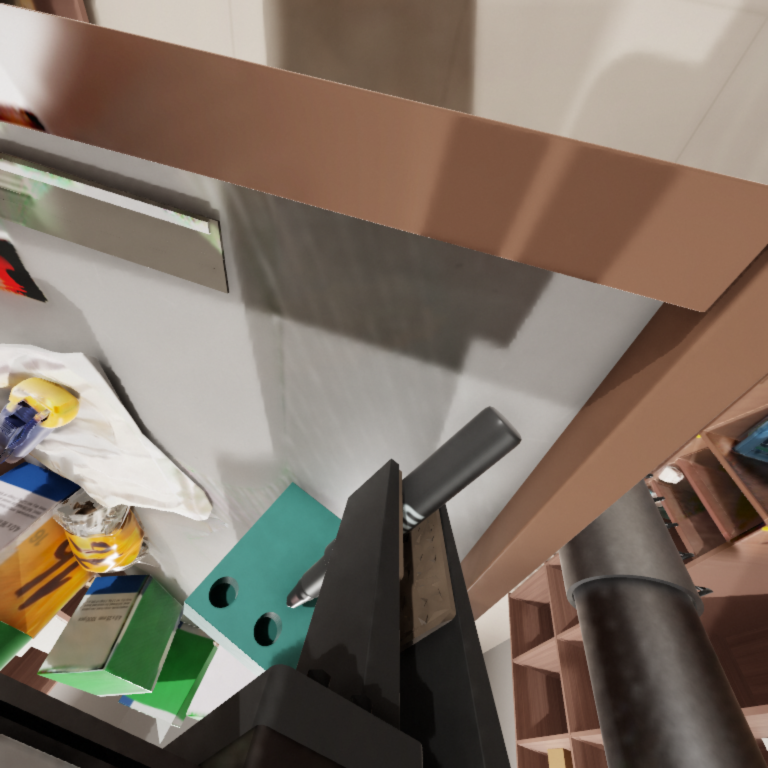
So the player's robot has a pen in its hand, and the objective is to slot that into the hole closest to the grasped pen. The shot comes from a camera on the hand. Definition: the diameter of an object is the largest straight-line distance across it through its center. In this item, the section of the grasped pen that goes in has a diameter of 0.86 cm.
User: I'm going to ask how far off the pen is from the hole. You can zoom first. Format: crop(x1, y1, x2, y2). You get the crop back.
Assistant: crop(240, 570, 350, 680)
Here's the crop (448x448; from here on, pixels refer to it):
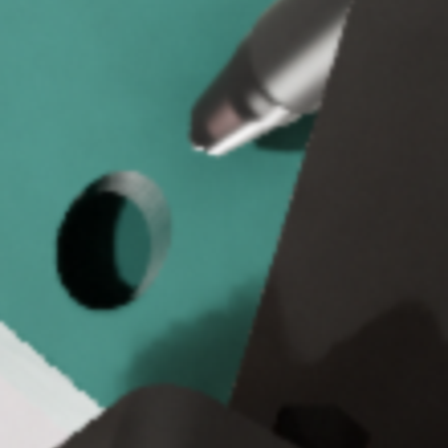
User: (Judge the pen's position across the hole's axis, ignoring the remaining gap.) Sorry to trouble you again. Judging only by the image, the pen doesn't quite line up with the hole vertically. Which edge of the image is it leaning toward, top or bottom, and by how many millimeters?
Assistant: Top, 6.7 mm
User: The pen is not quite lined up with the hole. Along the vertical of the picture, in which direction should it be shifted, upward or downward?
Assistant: Downward
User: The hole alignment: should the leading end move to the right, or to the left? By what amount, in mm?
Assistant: 4.0 mm left
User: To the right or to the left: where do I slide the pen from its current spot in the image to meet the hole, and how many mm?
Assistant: To the left, 4.0 mm
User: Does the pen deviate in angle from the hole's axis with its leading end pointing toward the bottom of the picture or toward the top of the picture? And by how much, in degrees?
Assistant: 16° down
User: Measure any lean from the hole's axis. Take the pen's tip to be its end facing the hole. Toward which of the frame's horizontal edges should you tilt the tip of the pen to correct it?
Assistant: Toward the top edge
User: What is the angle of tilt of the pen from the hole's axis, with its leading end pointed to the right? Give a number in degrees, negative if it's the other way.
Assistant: -19
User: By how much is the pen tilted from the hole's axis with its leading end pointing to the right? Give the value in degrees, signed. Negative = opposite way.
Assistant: -19
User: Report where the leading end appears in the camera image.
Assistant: [194, 139]
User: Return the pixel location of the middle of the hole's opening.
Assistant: [114, 238]
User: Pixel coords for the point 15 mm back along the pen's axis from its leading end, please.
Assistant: [278, 69]
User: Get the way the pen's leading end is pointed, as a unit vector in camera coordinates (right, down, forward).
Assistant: [-0.67, 0.69, 0.28]
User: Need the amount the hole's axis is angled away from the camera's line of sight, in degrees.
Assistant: 11
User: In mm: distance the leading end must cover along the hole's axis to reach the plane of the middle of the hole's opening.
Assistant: Hard to tell when looking along the axis: about 12 to 31 mm. A side view would help.
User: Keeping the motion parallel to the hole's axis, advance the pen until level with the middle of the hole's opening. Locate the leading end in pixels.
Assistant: [165, 168]
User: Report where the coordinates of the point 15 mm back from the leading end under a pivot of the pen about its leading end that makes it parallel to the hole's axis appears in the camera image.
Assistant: [227, 107]
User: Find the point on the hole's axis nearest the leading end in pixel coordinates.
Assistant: [141, 213]
